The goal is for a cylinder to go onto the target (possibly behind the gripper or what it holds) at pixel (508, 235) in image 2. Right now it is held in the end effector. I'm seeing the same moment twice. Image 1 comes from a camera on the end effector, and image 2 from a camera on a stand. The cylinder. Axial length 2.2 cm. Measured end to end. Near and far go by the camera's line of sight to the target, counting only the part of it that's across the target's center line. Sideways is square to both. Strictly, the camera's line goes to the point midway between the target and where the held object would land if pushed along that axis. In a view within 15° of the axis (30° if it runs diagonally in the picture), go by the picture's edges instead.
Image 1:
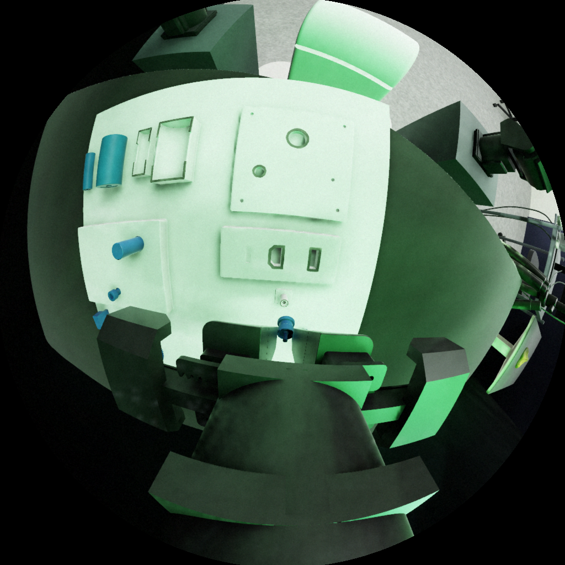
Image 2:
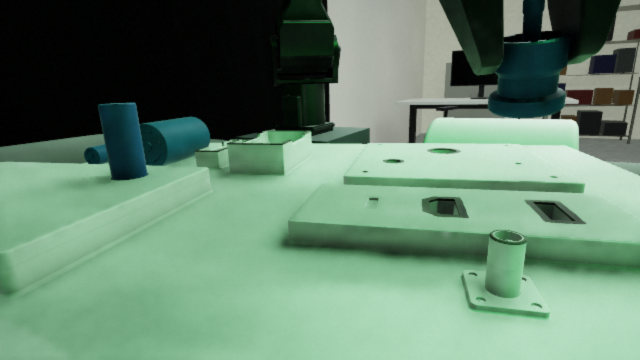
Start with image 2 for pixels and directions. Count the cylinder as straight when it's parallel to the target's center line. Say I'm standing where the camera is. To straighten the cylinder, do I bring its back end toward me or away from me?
Away
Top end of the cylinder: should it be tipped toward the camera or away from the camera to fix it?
away
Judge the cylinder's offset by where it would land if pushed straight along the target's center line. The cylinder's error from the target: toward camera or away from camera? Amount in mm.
Toward camera, 1.9 mm.
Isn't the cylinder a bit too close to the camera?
Yes
